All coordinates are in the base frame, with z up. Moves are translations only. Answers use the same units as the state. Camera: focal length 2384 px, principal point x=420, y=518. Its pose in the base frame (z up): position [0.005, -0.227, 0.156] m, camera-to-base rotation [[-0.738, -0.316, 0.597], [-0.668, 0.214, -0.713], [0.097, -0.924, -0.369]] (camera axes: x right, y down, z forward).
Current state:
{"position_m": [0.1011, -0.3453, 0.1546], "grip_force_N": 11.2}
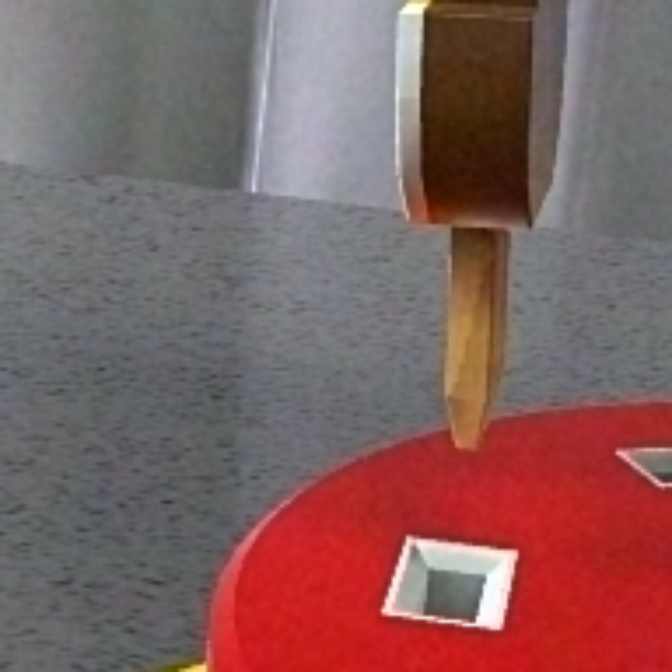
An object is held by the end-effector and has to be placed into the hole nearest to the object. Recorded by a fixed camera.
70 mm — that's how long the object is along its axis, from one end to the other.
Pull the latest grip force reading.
11.2 N

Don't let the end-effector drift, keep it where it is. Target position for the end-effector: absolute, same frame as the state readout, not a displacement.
[0.1011, -0.3453, 0.1546]
